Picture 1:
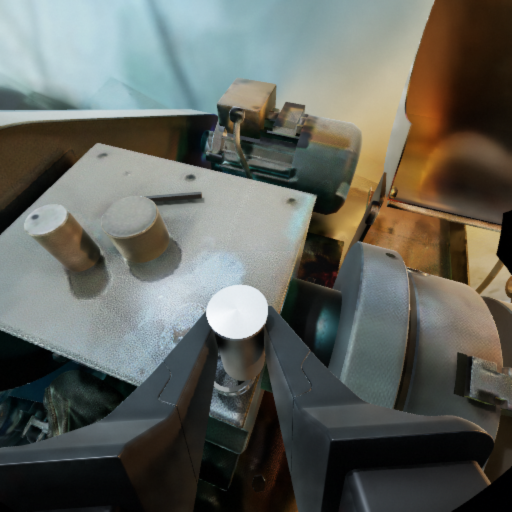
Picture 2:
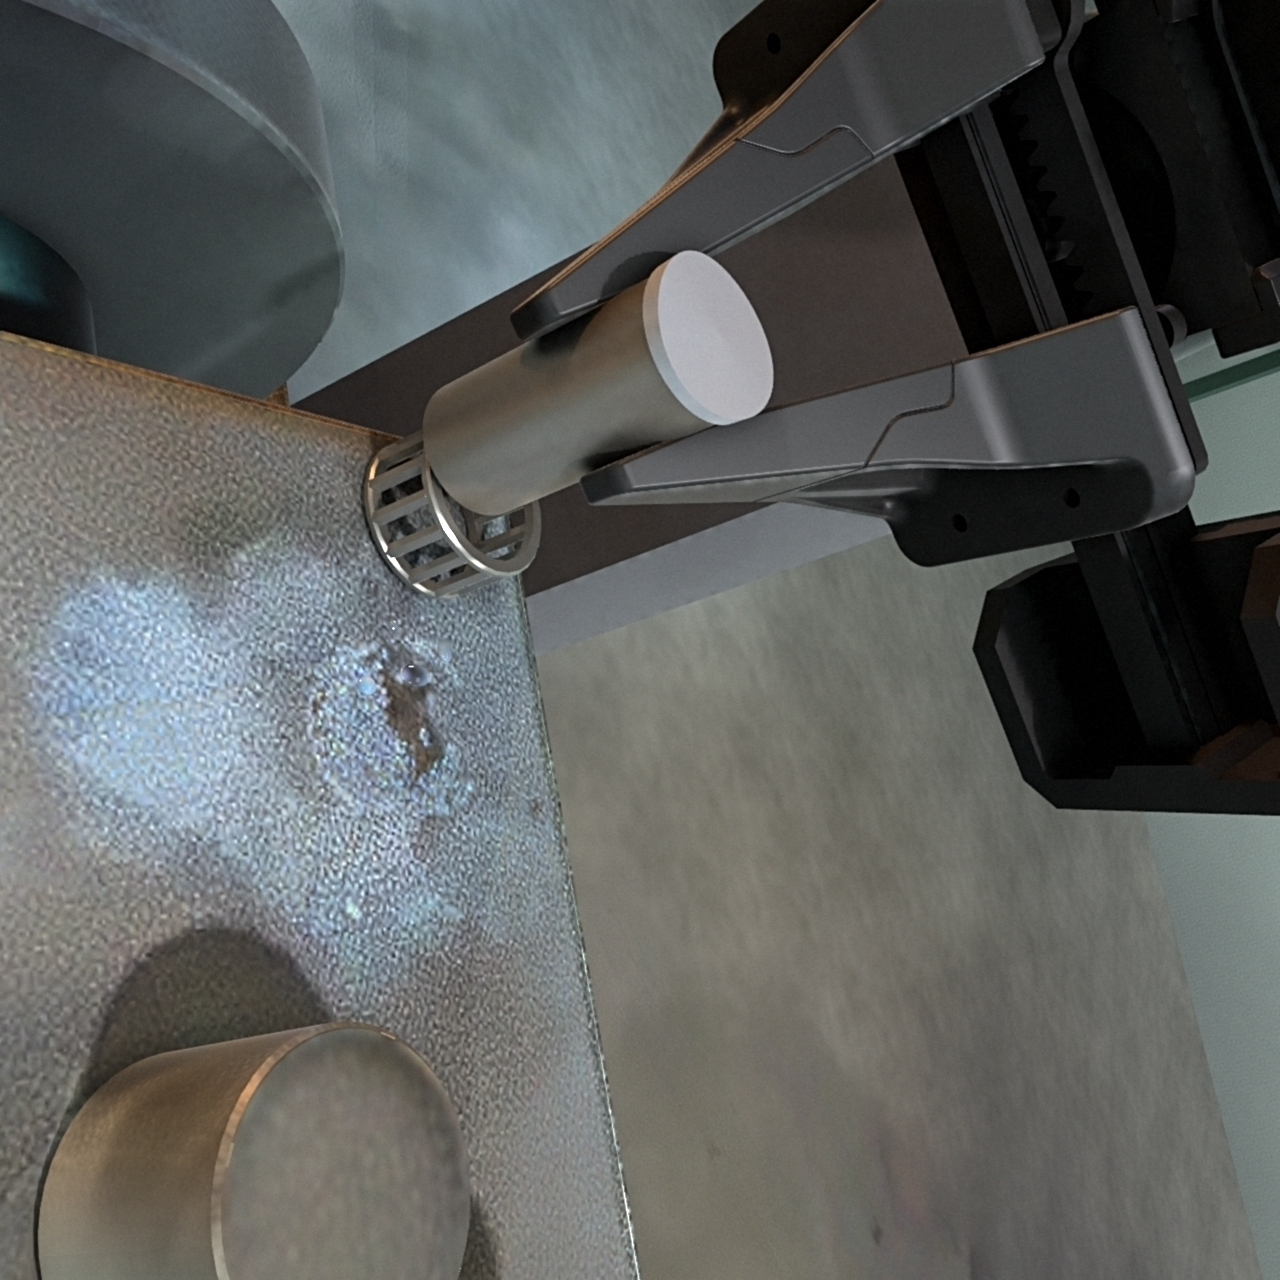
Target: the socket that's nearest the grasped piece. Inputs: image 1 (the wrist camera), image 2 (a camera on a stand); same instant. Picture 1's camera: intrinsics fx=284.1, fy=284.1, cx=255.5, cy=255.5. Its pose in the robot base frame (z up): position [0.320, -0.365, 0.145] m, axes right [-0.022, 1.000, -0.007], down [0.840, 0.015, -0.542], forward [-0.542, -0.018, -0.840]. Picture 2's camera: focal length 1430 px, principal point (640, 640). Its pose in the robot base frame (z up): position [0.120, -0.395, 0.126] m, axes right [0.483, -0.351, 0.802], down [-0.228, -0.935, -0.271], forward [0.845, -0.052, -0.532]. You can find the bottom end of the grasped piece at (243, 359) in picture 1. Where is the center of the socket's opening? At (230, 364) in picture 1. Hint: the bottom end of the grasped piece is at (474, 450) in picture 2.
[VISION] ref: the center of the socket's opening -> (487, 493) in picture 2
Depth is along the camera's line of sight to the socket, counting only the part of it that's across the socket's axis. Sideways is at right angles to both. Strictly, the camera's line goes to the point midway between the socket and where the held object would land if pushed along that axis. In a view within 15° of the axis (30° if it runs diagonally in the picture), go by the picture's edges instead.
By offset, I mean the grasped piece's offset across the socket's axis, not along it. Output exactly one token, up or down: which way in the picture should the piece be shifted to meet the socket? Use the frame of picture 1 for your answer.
down
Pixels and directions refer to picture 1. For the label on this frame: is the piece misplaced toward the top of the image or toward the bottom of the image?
Top
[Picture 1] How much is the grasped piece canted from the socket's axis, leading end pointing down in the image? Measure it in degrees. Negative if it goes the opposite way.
8.5
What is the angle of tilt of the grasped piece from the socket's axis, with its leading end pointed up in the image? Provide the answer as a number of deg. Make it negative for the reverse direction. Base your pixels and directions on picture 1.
-8.5
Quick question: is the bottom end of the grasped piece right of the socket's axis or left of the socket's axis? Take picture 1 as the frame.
Right
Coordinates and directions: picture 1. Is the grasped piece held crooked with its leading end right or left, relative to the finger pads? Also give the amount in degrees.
Left, 0.2°
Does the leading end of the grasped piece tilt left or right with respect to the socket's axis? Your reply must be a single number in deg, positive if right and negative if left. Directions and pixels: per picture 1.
0.6
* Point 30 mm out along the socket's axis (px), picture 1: (224, 347)
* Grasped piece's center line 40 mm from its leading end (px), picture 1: (238, 317)
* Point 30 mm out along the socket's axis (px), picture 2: (654, 421)
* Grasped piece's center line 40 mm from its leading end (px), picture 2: (683, 351)
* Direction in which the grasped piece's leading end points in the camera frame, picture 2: [-0.73, 0.22, 0.65]
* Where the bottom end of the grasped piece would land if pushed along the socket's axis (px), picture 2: (464, 454)
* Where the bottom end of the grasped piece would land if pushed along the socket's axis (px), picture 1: (243, 360)
